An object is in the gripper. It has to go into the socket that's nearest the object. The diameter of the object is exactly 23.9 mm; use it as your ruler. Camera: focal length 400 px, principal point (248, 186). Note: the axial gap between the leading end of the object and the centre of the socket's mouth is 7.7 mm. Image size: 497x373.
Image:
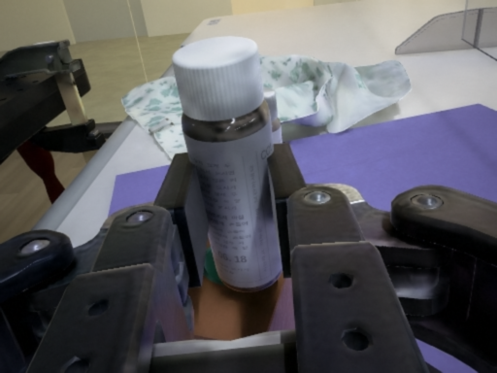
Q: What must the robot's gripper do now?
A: Swing the object's tail end 6° away from the camera, pivoting on its lower end. Move the object 4.5 mm left and 15.1 mm away from the camera. Then push it straight in.
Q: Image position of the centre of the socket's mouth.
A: (237, 258)
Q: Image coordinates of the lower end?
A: (250, 267)
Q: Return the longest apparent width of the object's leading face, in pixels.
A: 66 px
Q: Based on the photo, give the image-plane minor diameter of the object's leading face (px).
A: 50 px
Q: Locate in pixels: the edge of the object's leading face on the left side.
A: (218, 273)
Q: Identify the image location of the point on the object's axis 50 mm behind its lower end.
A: (230, 148)
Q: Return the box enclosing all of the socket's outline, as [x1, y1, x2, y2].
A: [204, 237, 270, 282]
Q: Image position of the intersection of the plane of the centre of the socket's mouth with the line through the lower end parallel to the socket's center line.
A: (252, 283)
